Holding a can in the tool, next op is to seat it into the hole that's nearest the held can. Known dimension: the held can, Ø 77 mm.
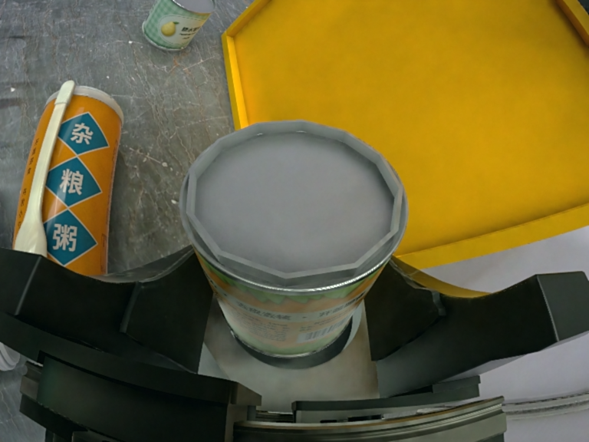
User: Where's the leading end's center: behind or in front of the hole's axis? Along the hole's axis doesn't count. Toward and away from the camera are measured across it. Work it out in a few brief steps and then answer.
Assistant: Leading end at (287, 290), hole at (293, 300)
Gap along the axis ≈ 2.8 mm
Pushed straight in, it lands at (287, 292)
Its miss has a component of 7.6 px away from the viewer
Scale that way ≈ 1.61 px/mm
Offset = 7.6 / 1.61 = 4.7 mm
So: Behind
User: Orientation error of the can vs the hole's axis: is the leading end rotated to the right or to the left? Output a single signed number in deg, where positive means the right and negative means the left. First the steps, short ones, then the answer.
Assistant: Leading end at (287, 290)
50 mm back along its center line: (291, 240)
If it were straight, that would be at (291, 239)
The difference has a component of 0.0 px to the right
At about 2.44 px/mm, that's 0.0 / 2.44 = 0.0 mm
Its tail end leans asin(0.0 / 50) = 0° that way
So: 0
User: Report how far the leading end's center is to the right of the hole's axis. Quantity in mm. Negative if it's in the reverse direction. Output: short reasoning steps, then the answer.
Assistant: Leading end at (287, 290), hole at (293, 300)
Gap along the axis ≈ 2.8 mm
Pushed straight in, it lands at (287, 292)
Its miss has a component of 7.3 px to the left
Scale that way ≈ 1.77 px/mm
Offset = 7.3 / 1.77 = 4.1 mm
So: -4.1
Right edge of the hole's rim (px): (361, 305)
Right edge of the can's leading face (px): (355, 296)
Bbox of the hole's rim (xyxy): [224, 243, 361, 369]
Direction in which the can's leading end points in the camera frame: [-0.05, 0.62, 0.78]
